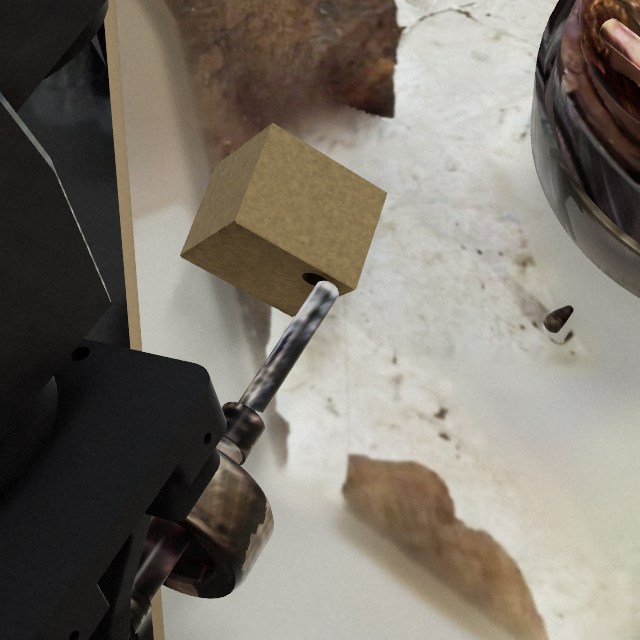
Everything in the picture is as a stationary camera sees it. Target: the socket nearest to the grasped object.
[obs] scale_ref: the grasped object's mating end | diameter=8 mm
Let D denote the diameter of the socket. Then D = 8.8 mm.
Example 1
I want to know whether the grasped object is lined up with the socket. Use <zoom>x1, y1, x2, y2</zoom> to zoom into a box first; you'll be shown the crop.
<zoom>270, 250, 420, 400</zoom>
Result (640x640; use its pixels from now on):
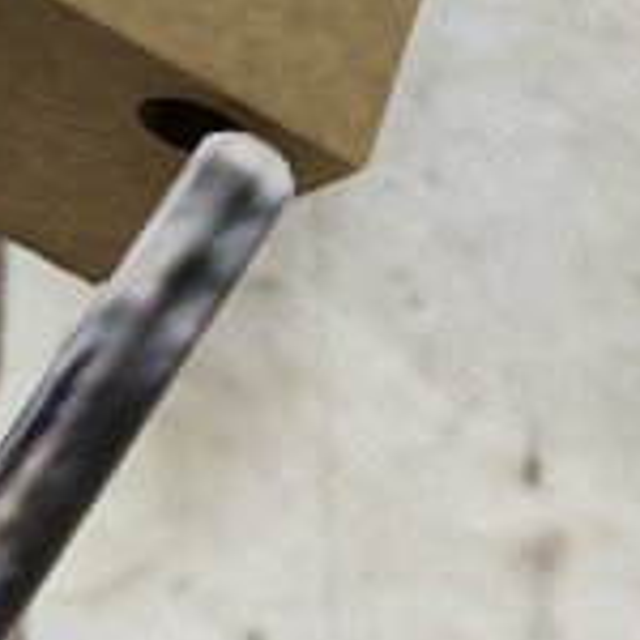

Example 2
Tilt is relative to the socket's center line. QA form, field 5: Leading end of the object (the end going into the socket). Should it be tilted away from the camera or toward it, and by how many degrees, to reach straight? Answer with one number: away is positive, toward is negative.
-15°

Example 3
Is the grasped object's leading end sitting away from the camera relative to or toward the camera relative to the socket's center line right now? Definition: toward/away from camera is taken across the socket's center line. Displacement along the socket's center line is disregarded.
Toward

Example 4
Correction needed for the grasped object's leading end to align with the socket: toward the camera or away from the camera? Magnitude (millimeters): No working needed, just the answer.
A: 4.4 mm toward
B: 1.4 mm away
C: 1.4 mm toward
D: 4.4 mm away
D

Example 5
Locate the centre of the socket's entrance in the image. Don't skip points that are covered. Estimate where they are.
(193, 127)

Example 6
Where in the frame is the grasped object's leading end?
(251, 164)

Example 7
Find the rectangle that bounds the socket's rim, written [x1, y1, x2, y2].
[137, 97, 248, 157]

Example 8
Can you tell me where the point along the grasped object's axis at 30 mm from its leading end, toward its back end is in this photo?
(69, 441)

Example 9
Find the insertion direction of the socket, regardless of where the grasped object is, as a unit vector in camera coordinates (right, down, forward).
[0.30, -0.87, 0.39]

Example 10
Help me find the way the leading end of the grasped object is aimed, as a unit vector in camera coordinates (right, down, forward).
[0.43, -0.67, 0.60]

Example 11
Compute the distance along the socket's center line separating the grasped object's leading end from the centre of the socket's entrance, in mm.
3.3 mm

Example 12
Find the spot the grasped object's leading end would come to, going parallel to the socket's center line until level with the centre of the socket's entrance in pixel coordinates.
(263, 126)

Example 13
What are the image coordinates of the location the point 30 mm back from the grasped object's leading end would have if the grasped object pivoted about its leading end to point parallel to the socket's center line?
(129, 523)

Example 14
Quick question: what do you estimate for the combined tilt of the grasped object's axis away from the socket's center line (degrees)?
19 deg
